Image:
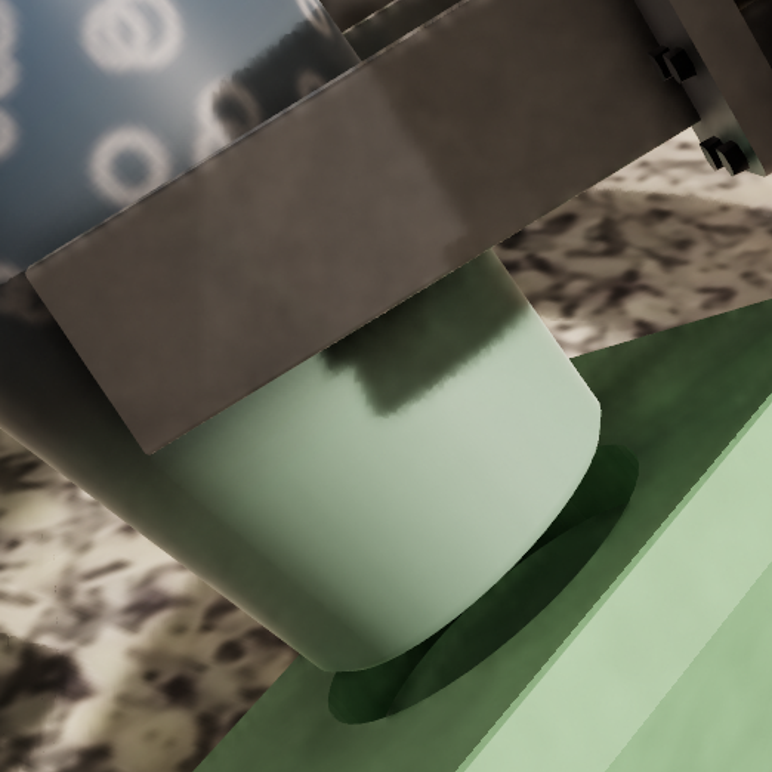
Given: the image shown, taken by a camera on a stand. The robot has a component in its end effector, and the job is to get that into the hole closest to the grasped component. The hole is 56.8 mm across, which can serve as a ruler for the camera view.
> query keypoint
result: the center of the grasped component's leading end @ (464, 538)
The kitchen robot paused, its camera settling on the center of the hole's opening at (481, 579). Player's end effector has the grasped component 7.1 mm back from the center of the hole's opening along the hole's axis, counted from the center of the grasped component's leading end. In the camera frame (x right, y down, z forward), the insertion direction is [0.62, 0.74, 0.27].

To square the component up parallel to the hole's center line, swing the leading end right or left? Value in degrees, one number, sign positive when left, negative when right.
3
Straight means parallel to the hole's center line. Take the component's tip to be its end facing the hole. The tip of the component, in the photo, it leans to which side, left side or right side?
right
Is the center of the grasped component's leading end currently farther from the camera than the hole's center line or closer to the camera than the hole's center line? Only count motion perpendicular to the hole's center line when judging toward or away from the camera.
closer
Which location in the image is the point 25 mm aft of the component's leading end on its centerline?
(343, 412)
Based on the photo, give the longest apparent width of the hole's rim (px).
401
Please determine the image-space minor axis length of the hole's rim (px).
118
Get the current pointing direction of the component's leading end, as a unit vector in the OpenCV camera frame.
[0.65, 0.71, 0.28]
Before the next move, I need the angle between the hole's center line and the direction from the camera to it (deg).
73
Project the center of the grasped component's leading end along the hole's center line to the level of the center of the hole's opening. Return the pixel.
(495, 574)
